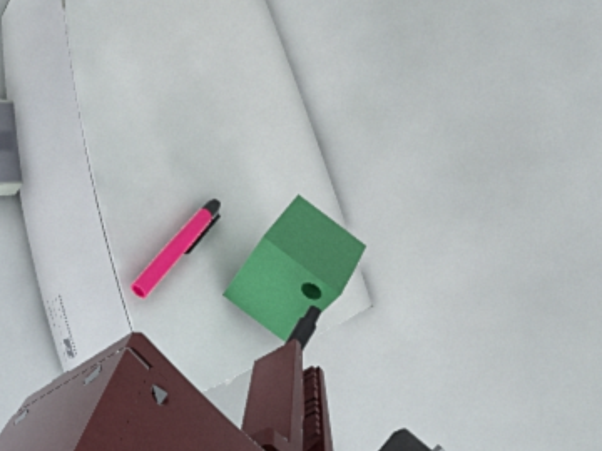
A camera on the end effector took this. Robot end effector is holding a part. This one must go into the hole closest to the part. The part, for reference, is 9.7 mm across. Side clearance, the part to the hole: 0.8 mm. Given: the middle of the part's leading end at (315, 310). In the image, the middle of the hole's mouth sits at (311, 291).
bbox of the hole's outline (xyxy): [300, 282, 321, 300]
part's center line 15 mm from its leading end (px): (301, 333)
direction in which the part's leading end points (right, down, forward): [0.46, -0.60, 0.66]
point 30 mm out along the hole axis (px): (285, 332)
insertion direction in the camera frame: [0.43, -0.51, 0.75]
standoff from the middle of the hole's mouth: 9.2 mm
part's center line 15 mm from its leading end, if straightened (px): (302, 331)
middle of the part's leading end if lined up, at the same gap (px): (304, 303)
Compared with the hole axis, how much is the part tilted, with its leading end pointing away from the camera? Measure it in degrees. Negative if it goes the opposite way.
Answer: -8
